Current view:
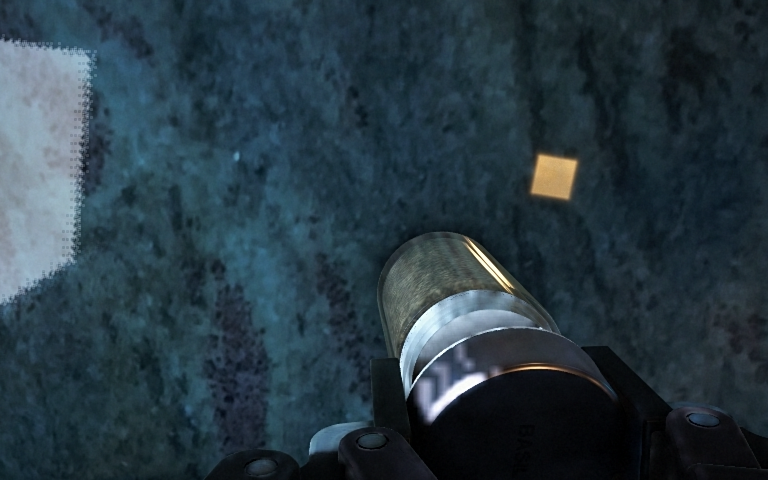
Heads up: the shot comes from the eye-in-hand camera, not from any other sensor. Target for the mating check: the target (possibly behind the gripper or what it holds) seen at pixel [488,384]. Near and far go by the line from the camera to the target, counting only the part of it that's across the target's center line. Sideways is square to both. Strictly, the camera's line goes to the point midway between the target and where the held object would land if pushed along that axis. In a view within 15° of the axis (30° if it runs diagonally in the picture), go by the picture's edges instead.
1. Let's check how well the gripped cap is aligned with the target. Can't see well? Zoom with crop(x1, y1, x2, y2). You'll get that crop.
crop(300, 110, 670, 480)
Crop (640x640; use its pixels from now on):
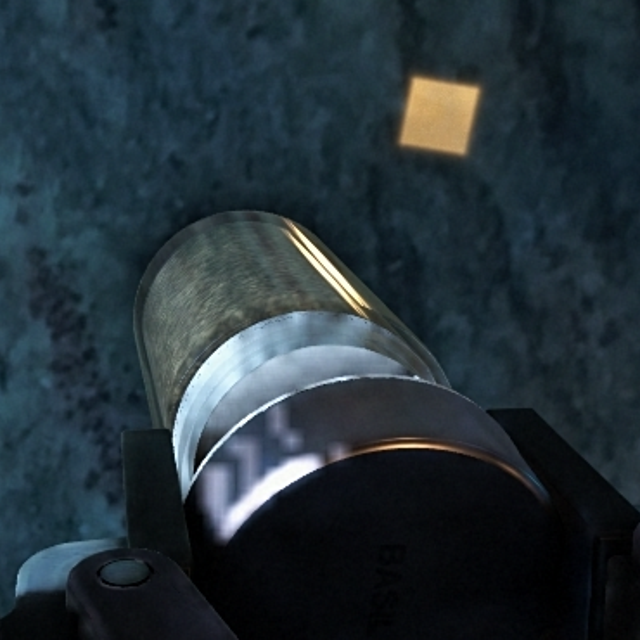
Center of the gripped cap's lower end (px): [351, 524]
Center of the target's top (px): [326, 475]
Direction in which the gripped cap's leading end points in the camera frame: [-0.10, -0.41, 0.90]
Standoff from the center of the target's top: 14.3 mm
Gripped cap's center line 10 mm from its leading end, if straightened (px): [370, 562]
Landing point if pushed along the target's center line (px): [327, 478]
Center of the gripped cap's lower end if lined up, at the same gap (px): [350, 521]
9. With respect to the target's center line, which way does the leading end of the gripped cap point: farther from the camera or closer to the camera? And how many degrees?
Closer, 12.8°
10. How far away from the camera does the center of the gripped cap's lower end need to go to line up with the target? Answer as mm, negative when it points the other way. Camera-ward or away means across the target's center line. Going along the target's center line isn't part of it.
-0.5
